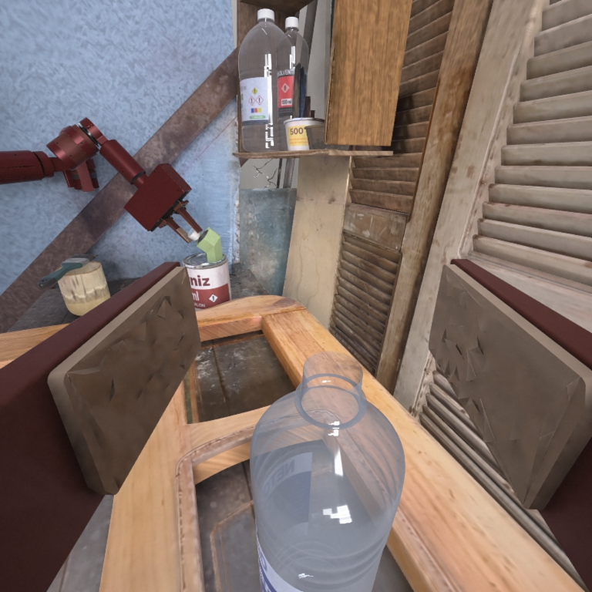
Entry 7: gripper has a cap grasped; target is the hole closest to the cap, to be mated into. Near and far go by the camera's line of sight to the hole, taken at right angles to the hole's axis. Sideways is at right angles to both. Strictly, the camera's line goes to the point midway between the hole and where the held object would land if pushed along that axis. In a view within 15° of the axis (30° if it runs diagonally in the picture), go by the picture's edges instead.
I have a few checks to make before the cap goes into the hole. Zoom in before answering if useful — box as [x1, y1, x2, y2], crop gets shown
[140, 190, 240, 290]
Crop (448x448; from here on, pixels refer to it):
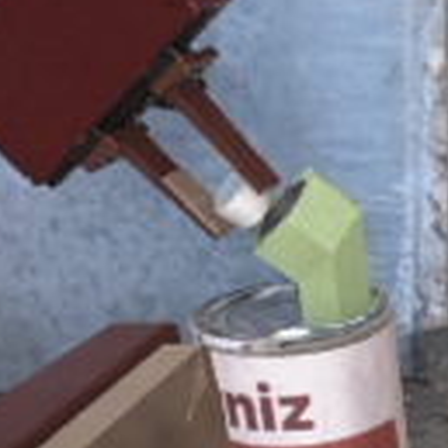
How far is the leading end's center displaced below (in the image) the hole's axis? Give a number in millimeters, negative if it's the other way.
7
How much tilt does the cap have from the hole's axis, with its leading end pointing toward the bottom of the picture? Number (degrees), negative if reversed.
-4
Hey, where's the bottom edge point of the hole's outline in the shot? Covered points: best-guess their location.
x=263, y=232
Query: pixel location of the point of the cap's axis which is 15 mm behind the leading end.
x=233, y=191
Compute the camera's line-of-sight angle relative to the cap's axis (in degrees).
71 degrees
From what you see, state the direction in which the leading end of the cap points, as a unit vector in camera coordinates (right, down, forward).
[0.64, 0.42, 0.64]
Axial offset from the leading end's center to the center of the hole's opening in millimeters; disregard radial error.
7 mm
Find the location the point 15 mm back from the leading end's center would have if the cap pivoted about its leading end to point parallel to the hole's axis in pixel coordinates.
x=233, y=188
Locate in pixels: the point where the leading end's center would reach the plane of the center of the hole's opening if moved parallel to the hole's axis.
x=268, y=214
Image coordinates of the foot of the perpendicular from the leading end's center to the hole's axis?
x=270, y=200
